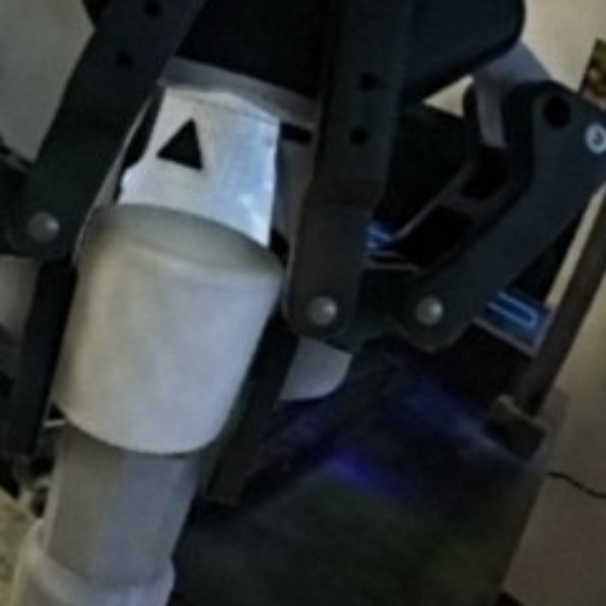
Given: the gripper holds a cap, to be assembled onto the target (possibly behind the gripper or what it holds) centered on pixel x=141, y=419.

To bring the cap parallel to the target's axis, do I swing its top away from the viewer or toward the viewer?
away

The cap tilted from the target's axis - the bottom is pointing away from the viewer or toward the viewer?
away

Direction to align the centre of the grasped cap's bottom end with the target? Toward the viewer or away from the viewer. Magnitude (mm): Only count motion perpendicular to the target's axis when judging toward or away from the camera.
0 mm

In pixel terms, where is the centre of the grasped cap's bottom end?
(135, 403)

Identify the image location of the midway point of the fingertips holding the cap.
(119, 456)

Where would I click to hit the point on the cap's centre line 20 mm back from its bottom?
(162, 315)

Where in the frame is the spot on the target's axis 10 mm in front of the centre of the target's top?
(155, 374)

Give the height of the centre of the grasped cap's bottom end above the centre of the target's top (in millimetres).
3 mm

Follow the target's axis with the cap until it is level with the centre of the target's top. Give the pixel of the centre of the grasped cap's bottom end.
(131, 415)

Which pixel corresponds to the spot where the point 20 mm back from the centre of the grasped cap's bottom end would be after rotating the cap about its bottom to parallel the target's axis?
(163, 310)
